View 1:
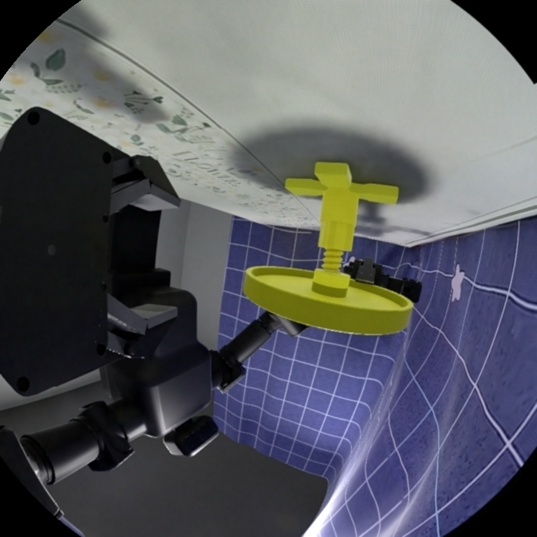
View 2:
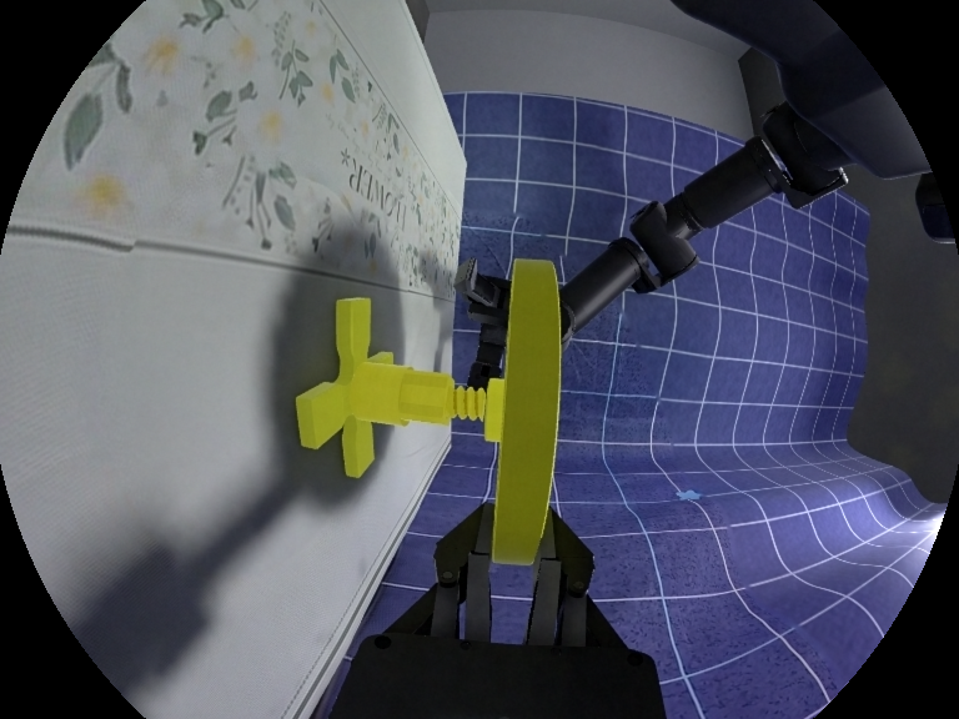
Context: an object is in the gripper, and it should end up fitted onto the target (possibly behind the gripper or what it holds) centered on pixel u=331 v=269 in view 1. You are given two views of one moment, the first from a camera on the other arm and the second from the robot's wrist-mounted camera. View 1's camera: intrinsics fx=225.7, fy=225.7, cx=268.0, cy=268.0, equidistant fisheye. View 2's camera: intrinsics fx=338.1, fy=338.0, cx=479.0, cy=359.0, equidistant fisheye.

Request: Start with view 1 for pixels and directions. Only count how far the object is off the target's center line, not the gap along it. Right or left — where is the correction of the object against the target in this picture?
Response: Left
